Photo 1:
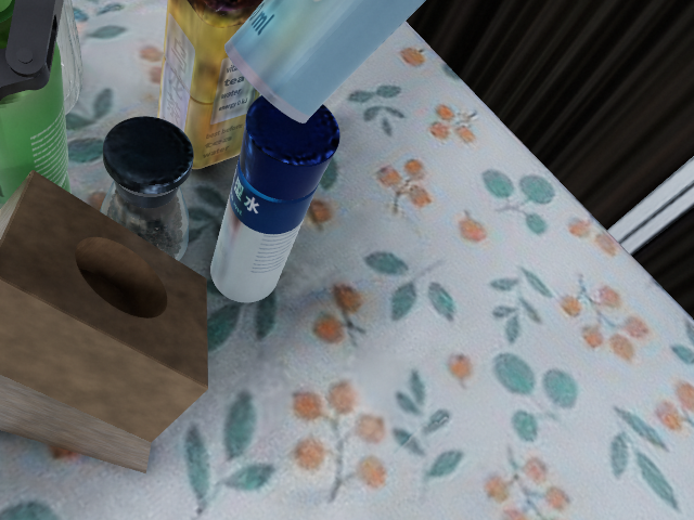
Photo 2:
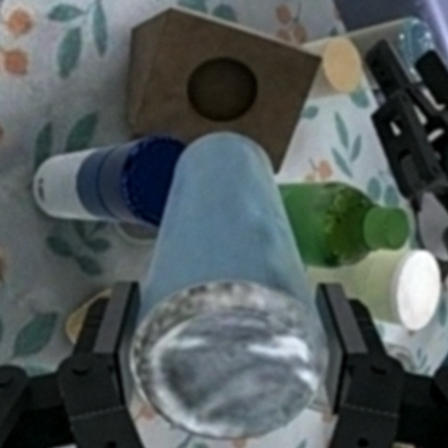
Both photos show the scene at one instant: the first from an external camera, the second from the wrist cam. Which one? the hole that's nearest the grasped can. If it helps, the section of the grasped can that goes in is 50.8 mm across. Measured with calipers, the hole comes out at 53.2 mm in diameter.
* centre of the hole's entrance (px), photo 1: [123, 276]
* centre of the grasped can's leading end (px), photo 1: [266, 84]
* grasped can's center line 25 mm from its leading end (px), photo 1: [302, 44]
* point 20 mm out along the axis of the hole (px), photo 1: [147, 250]
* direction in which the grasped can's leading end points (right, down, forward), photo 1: [-0.70, 0.65, 0.29]
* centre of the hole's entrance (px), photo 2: [222, 94]
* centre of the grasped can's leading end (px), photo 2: [223, 180]
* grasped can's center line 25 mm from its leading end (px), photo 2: [224, 199]
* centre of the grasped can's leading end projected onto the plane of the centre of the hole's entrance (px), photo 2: [221, 122]
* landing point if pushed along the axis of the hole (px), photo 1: [116, 249]
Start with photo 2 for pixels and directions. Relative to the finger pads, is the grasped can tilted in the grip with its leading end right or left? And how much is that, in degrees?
0 degrees
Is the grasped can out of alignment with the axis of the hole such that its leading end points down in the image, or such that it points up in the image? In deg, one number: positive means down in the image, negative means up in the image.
0
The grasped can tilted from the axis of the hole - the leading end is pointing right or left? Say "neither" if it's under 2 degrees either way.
neither
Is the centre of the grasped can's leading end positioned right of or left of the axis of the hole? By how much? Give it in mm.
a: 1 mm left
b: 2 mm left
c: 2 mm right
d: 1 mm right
a
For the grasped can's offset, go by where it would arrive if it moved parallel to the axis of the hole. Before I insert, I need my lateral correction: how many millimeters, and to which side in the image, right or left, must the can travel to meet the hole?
1 mm, right
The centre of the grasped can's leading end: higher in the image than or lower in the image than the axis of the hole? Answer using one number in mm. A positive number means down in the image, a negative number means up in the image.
20
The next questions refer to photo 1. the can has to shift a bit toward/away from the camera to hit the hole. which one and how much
toward, 17 mm
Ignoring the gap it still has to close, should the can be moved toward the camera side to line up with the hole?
Yes
